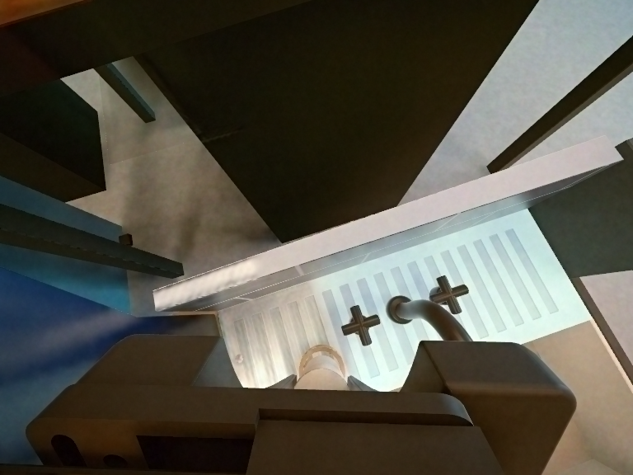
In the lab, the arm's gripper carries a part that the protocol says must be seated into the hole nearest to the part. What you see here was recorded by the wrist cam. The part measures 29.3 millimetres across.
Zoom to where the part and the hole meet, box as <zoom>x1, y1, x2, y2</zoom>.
<zoom>270, 340, 380, 450</zoom>
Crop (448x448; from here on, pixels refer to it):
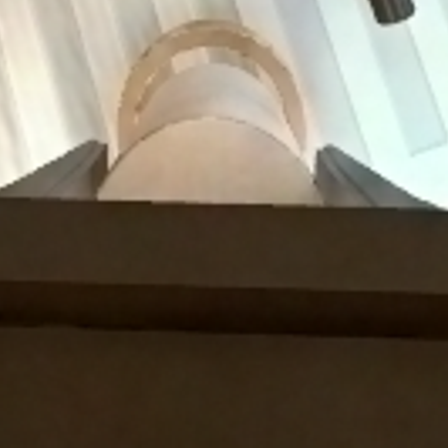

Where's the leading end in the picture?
(212, 145)

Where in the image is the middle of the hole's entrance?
(211, 129)

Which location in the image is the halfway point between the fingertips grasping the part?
(202, 170)

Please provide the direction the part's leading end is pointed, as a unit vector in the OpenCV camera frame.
[0.02, 0.35, 0.94]

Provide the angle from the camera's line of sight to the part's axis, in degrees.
7

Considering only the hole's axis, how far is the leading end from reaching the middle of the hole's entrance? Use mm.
Hard to tell from nearly end-on: roughly 4 to 30 mm. A side view would settle it.

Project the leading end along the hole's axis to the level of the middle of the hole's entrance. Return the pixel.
(213, 120)

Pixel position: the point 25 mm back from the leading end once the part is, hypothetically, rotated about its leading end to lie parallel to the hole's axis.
(211, 181)

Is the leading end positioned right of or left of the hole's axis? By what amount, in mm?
1 mm right

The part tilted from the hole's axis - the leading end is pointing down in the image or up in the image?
down

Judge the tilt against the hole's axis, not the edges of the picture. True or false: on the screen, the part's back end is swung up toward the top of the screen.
True

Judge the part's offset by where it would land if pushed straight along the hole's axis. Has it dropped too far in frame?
No

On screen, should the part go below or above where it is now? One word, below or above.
below

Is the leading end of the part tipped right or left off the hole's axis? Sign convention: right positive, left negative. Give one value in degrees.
0
